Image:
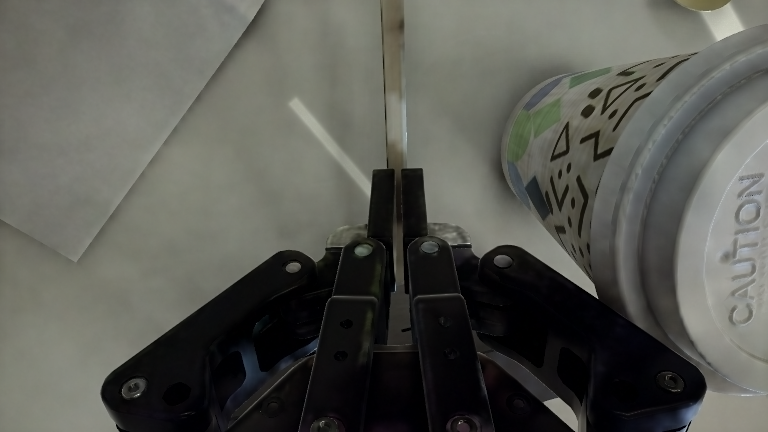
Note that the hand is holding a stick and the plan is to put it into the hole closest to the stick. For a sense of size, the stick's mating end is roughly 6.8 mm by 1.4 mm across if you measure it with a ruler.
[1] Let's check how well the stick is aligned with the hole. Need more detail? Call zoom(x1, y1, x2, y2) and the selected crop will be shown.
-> zoom(290, 160, 480, 350)
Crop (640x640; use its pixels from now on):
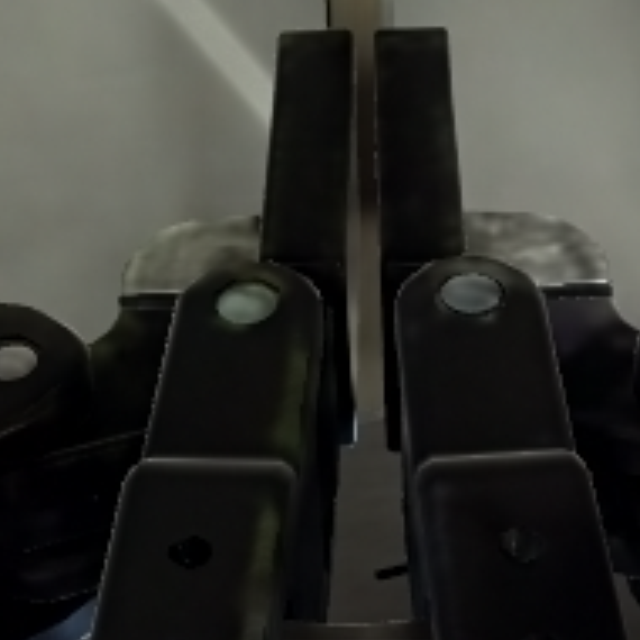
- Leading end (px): (372, 407)
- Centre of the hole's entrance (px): (411, 567)
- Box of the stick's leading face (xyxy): [340, 398, 405, 416]
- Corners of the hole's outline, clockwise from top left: (373, 571), (443, 554), (448, 563), (377, 581)
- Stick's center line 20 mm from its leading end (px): (367, 231)
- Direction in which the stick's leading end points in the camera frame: [0.04, 0.92, 0.39]

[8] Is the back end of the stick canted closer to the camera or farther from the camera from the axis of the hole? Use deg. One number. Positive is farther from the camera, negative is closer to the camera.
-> -6

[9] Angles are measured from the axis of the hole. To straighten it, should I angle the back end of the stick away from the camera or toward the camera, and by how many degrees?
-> Away from the camera, 6 degrees

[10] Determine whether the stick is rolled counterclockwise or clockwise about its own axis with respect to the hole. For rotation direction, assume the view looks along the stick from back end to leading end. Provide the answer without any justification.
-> Counterclockwise

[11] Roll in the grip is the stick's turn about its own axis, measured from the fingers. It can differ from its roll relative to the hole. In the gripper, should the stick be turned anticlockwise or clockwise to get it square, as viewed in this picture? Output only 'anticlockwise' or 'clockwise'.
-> clockwise

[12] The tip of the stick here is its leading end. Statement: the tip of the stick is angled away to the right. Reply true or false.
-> false

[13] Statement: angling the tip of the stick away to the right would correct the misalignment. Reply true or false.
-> true

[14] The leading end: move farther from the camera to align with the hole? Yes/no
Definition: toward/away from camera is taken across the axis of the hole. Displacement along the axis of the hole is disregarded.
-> No
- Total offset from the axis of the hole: 2.1 mm
